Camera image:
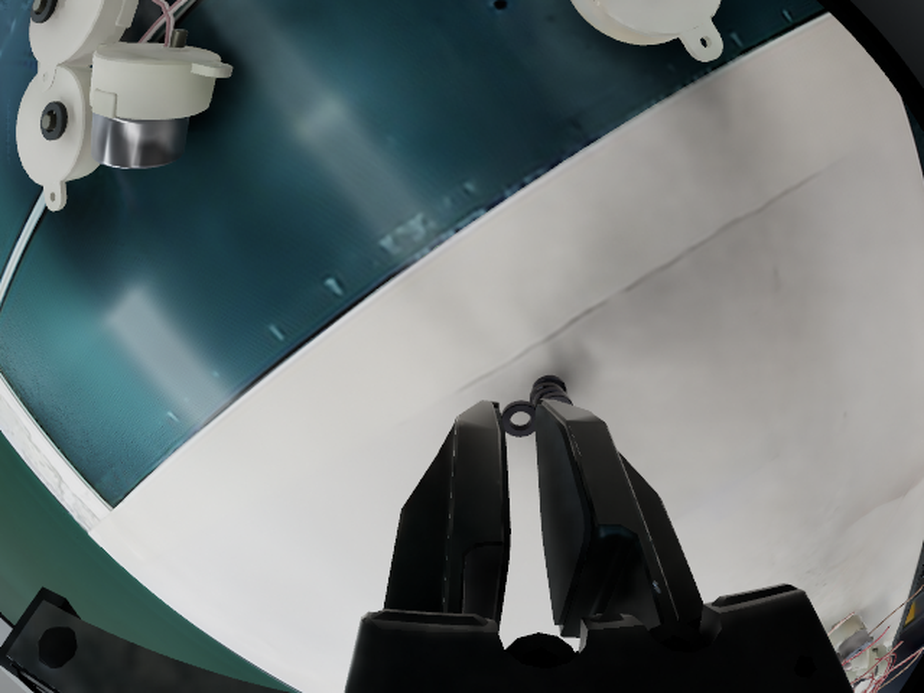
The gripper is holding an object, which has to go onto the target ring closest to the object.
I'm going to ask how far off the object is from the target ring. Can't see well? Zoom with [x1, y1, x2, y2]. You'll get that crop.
[430, 330, 620, 520]
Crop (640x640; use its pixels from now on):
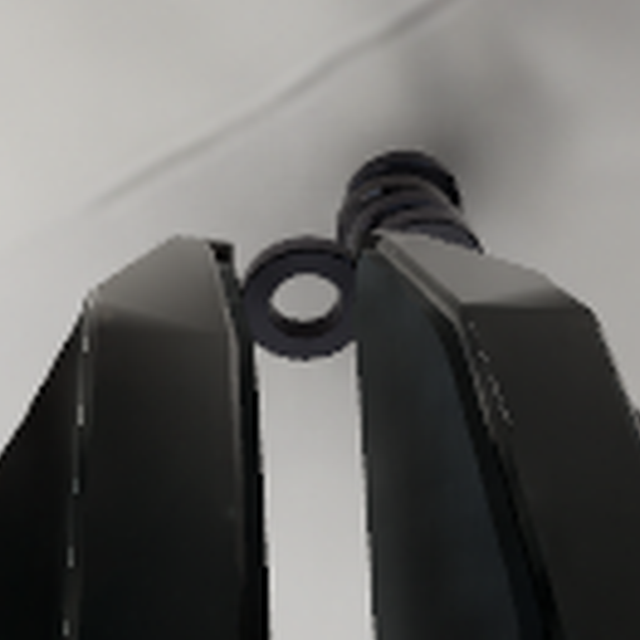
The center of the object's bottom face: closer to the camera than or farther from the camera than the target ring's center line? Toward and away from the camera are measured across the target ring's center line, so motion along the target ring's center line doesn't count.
Closer
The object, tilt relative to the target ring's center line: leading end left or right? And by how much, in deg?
1 degree right
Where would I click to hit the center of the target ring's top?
[425, 273]
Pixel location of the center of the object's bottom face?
[304, 291]
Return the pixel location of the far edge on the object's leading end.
[317, 344]
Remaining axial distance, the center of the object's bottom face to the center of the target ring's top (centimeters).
0.54 cm
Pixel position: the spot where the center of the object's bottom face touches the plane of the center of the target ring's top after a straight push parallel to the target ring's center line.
[298, 251]
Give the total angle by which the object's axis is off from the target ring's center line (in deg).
1
